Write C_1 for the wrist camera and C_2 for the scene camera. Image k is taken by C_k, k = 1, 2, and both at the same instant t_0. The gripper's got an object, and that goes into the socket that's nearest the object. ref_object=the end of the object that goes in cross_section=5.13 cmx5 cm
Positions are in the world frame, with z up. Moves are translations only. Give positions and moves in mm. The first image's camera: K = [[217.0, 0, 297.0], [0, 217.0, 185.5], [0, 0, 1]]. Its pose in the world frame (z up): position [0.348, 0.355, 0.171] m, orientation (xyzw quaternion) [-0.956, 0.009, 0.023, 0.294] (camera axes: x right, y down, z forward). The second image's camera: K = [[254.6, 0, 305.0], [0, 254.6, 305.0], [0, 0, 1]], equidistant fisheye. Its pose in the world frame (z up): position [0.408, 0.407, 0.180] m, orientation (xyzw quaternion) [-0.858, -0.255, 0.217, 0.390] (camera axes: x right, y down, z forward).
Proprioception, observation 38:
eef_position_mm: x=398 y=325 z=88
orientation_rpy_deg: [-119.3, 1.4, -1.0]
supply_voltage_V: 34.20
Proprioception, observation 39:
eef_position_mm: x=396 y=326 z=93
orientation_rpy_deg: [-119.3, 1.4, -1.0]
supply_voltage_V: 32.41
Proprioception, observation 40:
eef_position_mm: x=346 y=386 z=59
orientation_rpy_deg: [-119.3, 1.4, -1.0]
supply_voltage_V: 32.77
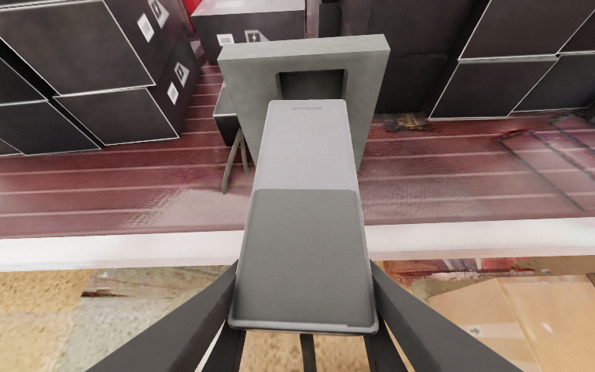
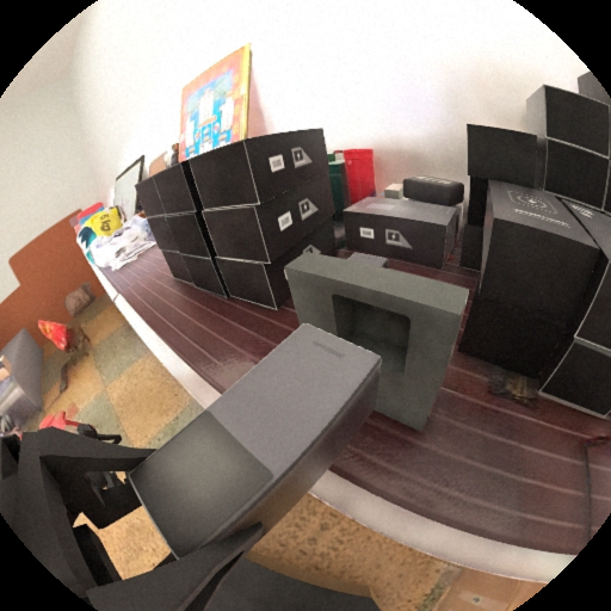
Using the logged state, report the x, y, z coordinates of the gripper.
x=346 y=386 z=59
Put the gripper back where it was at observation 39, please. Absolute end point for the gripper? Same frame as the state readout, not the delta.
x=396 y=326 z=93
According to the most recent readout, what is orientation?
[-119.3, 1.4, -1.0]
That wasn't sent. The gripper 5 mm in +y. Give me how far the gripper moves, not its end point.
x=0 y=5 z=0
